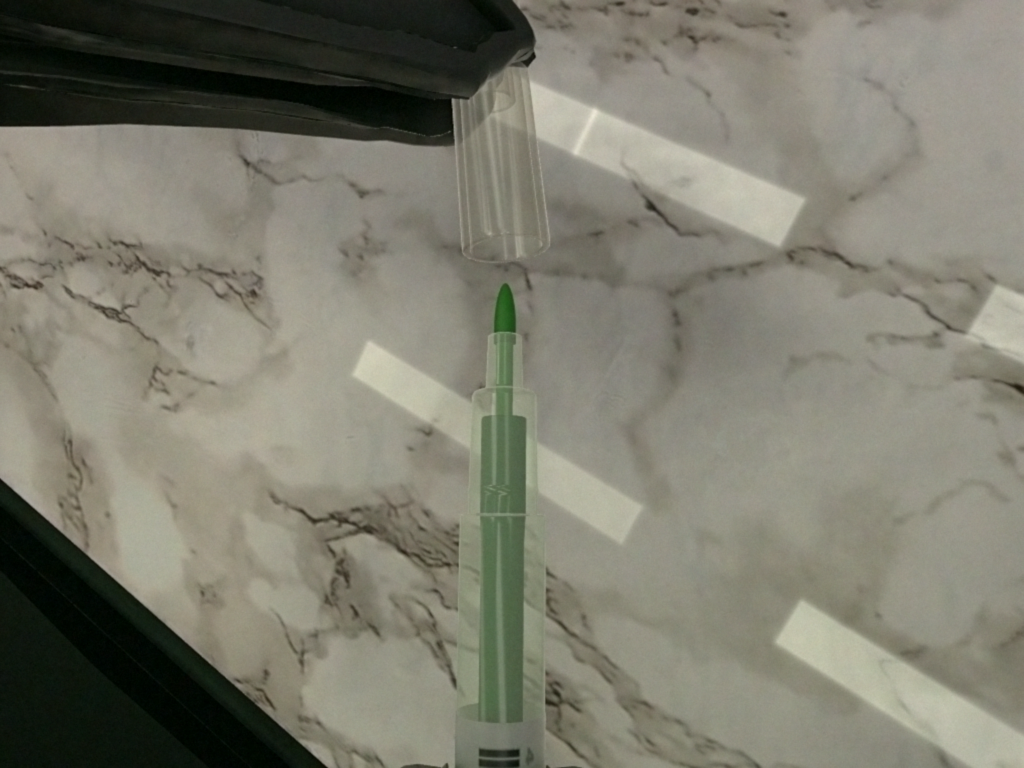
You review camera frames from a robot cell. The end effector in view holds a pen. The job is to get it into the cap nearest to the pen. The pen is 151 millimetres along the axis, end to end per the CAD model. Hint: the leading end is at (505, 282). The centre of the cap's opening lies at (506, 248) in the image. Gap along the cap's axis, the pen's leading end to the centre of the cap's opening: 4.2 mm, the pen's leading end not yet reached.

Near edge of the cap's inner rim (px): (505, 237)
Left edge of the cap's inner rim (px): (470, 252)
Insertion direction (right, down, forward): [-0.10, -0.98, 0.16]
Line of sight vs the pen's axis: 75°
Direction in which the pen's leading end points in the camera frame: [0.01, -0.99, 0.15]
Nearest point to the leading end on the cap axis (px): (509, 282)
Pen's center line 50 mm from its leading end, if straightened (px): (550, 726)
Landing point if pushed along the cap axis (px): (502, 249)
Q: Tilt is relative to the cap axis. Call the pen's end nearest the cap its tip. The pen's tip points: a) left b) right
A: b
